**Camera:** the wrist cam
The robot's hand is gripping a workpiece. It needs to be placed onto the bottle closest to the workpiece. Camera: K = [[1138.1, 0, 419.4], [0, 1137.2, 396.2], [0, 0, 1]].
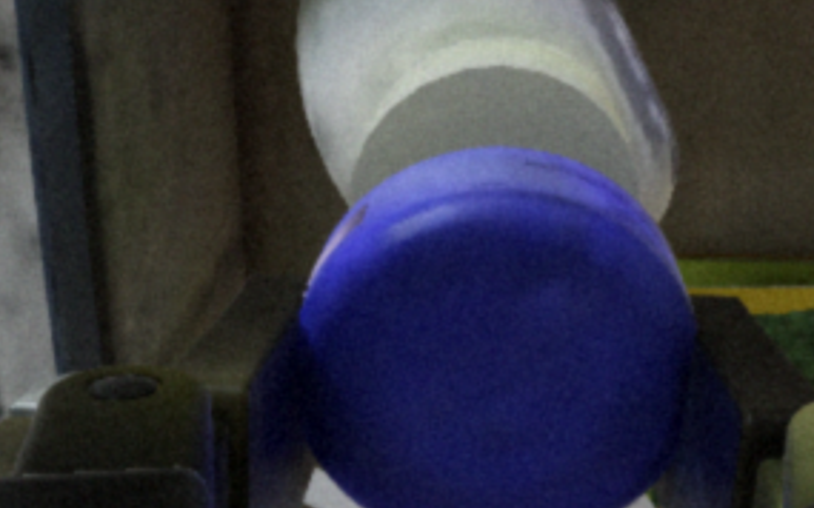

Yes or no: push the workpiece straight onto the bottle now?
No. Move the workpiece 4 mm nearer to the camera. Then slide it straight on.
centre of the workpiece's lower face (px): x=493, y=321
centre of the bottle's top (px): x=493, y=211
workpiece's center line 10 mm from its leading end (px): x=494, y=365
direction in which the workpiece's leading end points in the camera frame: [0.05, -0.50, 0.87]
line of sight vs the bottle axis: 20°
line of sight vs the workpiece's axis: 26°
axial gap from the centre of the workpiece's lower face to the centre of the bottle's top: 24 mm
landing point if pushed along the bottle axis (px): x=493, y=239
